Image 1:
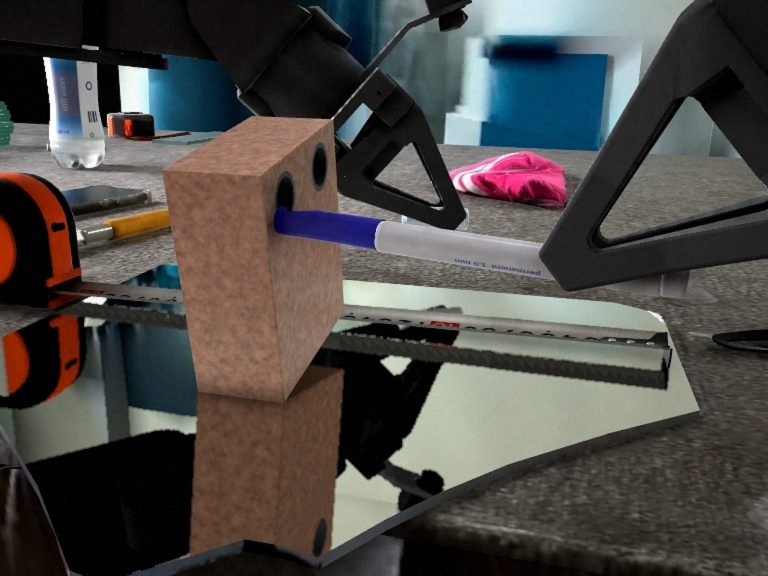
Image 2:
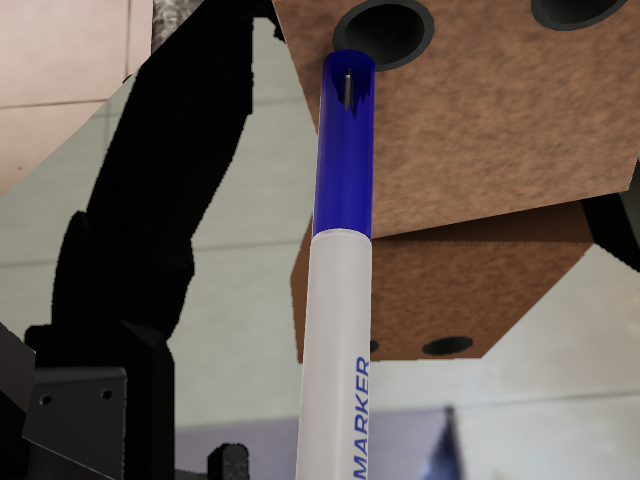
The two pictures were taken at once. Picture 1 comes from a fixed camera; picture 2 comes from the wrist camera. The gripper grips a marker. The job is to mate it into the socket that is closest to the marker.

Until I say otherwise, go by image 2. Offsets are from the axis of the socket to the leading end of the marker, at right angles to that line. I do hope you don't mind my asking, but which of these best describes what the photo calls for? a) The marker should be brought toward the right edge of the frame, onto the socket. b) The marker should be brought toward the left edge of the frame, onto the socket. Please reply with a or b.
a

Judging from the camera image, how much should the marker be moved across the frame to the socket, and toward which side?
7.4 mm toward the right

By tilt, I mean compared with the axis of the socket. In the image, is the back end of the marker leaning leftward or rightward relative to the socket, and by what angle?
Leftward, 9°

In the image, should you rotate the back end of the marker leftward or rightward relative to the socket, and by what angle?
Rightward, 9°

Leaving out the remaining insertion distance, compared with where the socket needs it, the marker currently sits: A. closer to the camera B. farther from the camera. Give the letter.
B

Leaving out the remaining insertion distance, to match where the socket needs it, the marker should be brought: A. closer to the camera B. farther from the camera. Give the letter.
A
